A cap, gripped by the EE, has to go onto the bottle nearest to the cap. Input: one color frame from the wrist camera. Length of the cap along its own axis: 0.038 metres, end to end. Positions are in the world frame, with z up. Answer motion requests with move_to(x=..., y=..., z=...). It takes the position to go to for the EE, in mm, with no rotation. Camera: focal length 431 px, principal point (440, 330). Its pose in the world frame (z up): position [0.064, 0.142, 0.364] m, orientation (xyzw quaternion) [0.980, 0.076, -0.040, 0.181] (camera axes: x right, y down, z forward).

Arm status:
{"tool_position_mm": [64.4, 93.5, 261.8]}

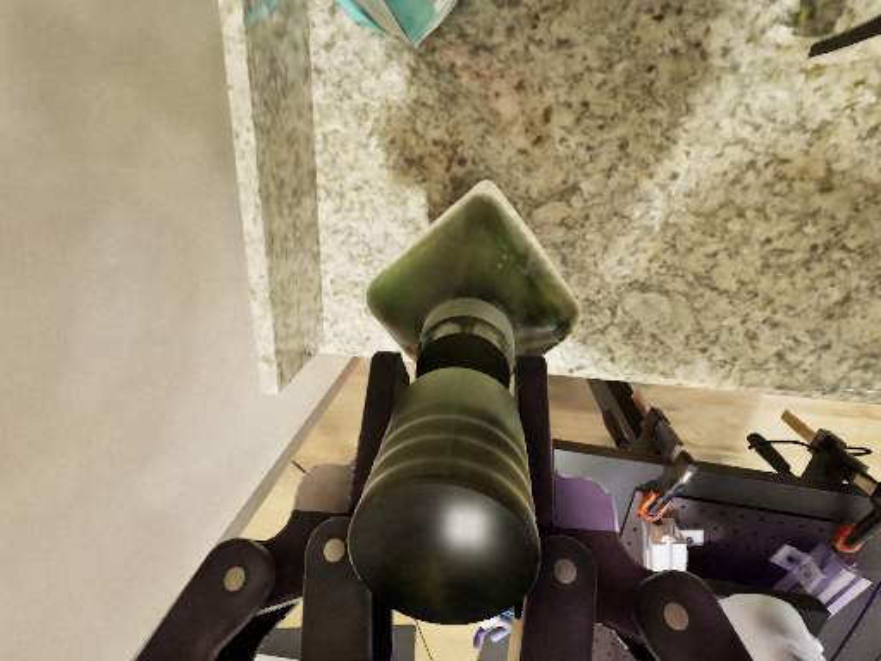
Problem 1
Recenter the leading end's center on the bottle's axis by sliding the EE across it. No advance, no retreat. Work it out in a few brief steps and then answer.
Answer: Now at [64.4, 93.5, 261.8]
Move by [-0.3, 1.7, 0.0]
x: 64.4 - 0.3 = 64.1
y: 93.5 + 1.7 = 95.2
z: 261.8 + 0.0 = 261.8
=> move_to(x=64.1, y=95.2, z=261.8)
